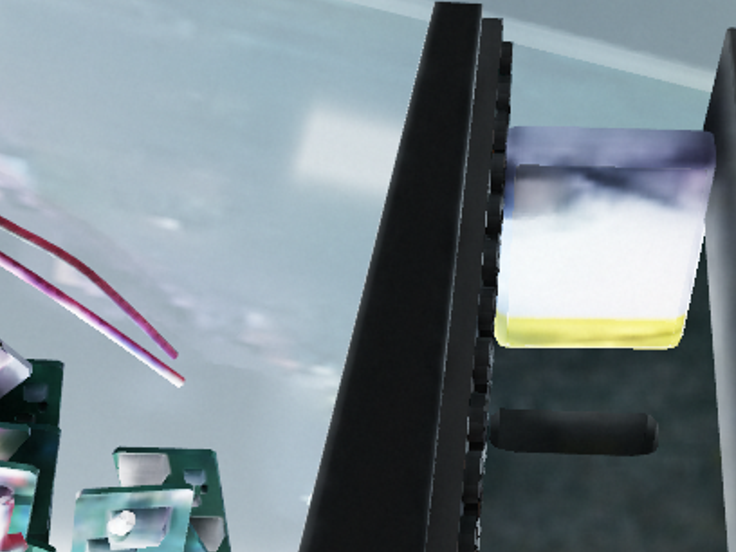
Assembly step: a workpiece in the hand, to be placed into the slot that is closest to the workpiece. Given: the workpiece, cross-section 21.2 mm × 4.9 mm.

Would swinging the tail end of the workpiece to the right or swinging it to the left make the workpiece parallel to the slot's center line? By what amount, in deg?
0.5 degrees right
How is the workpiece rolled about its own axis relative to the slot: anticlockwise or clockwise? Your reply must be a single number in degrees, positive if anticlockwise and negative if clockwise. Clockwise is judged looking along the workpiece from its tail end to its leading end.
1.7
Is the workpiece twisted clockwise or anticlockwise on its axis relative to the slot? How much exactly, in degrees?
1.7 degrees anticlockwise
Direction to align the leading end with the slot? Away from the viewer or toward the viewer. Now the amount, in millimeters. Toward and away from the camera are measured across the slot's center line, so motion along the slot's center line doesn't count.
3.4 mm away
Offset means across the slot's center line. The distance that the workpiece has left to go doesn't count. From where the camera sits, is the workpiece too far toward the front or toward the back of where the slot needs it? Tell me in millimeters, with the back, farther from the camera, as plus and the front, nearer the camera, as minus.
-3.4 mm
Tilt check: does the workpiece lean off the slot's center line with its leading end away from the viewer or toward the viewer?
Away
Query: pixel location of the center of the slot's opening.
[574, 432]
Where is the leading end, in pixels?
[587, 334]
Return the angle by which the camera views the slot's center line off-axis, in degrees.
29.7
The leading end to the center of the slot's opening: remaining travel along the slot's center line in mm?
26.1 mm
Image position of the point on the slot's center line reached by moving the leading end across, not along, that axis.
[592, 309]
